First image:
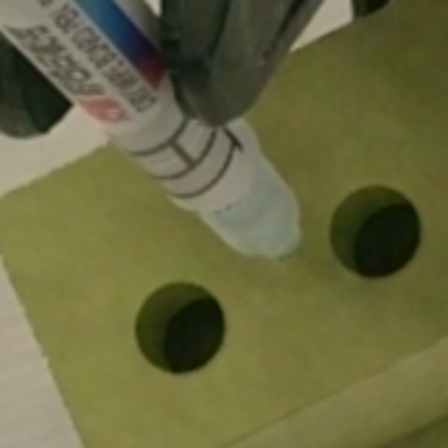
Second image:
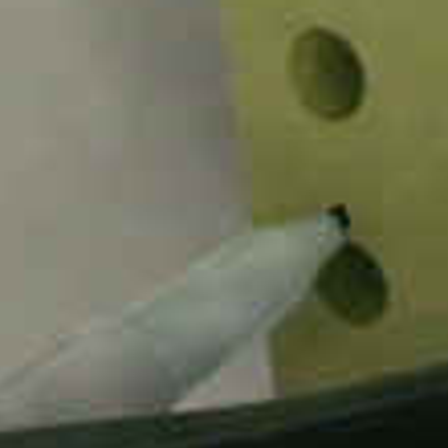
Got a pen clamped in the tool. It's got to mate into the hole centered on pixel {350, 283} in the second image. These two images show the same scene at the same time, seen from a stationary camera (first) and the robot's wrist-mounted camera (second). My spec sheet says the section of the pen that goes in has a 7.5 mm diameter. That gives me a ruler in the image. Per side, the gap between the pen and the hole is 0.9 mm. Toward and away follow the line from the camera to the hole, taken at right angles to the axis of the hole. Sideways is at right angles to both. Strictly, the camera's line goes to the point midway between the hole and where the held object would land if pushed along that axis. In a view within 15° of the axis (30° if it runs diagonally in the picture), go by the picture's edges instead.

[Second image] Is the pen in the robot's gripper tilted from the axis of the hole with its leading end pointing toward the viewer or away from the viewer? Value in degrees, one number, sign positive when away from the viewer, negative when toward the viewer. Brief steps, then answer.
Leading end at (345, 215)
30 mm back along its center line: (150, 356)
If it were straight, that would be at (124, 339)
The difference has a component of 13.0 px toward the viewer
At about 7.53 px/mm, that's 13.0 / 7.53 = 1.7 mm
Its back end leans asin(1.7 / 30) = 3° that way, so its leading end points away from the viewer
Final answer: +3
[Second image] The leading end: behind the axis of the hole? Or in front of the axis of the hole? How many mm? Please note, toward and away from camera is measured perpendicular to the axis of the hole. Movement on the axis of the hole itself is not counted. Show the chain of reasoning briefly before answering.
The second image: leading end at (345, 215), hole at (350, 283)
The first image: leading end at (287, 247), hole at (375, 231)
Let g be the gap along the axis, d the offset away from the second image's camera, and s the offset downward in the second image
s ≈ -6.0 mm
In the second image it looks -3.0 mm out along the axis: 0.7 g + 0.71 d + 0.02 s = -3.0
In the first image it looks 5.9 mm out along the axis: 0.25 g - 0.97 d + 0.07 s = 5.9
Solving: g = 2.0 mm, d = -6.0 mm
Final answer: 6.0 mm in front
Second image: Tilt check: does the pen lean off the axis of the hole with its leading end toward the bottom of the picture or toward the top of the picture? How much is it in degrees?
4° up
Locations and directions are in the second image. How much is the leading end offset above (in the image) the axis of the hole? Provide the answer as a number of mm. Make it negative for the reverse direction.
+6.0
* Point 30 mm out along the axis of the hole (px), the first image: (310, 183)
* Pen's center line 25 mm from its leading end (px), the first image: (229, 183)
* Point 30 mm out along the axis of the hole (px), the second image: (140, 414)
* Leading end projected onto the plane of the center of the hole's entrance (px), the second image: (357, 208)
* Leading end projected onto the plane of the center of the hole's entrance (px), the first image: (291, 250)
